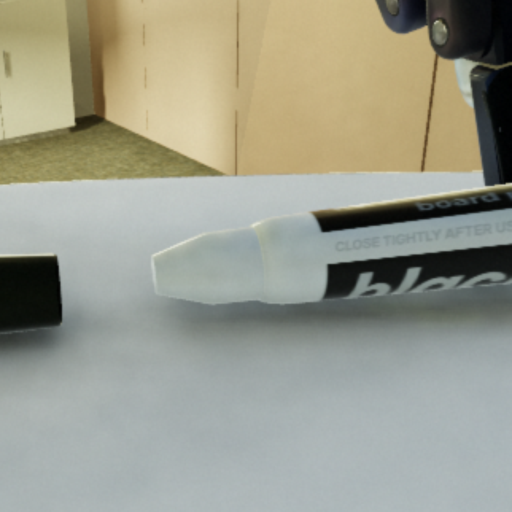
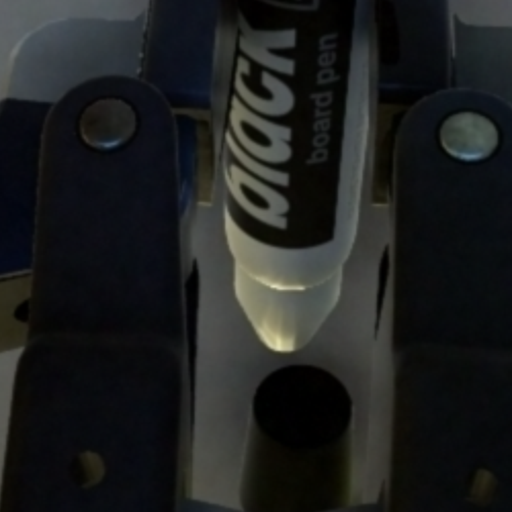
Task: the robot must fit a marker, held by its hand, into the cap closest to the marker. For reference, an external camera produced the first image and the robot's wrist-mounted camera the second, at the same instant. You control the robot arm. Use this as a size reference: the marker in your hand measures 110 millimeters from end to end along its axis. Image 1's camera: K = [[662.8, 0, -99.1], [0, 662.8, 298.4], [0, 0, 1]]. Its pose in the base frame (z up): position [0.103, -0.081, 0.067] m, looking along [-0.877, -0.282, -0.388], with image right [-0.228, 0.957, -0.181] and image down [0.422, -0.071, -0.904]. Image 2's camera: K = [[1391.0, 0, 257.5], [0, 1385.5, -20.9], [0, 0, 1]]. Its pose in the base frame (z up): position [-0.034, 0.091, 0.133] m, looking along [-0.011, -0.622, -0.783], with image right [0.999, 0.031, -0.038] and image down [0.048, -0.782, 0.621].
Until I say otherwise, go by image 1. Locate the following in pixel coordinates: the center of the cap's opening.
[57, 290]

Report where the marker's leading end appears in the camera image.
[154, 274]

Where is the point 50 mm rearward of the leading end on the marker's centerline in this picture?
[444, 241]

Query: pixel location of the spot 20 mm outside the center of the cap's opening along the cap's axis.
[160, 282]

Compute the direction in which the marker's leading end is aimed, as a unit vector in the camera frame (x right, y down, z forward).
[-0.95, 0.11, 0.29]

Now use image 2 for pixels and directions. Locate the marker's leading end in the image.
[285, 327]

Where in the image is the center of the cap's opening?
[302, 406]

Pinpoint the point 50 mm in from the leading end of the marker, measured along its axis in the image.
[298, 76]

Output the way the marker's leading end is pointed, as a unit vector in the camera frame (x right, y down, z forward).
[-0.02, 0.76, 0.65]

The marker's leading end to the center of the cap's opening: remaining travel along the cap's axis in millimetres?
19.2 mm

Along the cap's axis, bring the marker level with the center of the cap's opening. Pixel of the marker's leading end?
[279, 407]

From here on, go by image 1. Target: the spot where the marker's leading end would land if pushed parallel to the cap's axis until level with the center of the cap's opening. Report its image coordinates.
[58, 282]

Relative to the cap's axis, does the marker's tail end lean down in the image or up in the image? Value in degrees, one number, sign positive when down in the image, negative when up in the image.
-2

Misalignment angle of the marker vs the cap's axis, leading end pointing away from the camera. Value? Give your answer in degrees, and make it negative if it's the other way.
0

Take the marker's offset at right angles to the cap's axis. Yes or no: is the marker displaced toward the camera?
No
